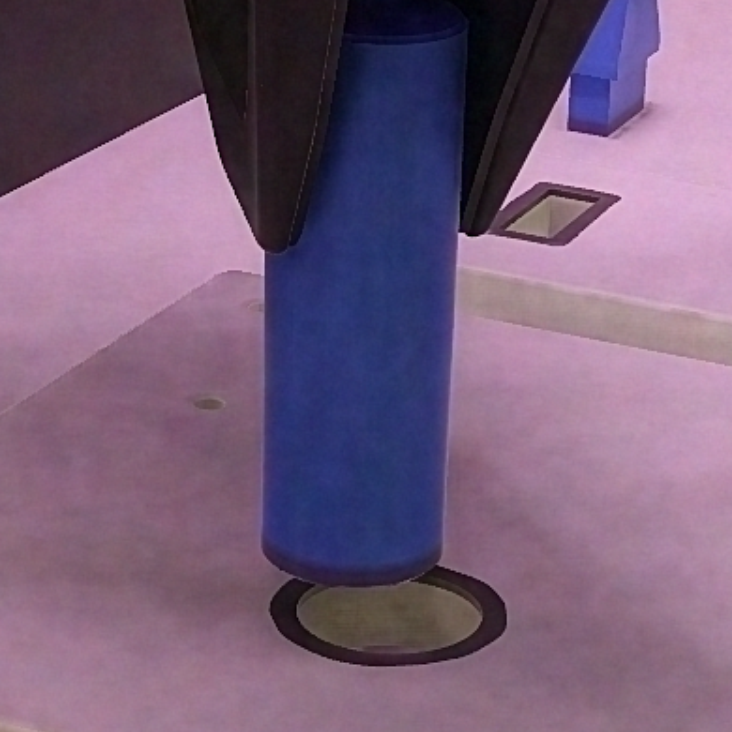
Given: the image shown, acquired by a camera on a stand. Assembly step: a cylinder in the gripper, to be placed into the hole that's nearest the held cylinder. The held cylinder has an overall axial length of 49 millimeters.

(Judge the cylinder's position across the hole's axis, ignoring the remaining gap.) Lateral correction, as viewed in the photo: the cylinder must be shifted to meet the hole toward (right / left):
Right

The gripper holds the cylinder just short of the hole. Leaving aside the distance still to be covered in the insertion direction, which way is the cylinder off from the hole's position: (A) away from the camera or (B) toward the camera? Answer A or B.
B
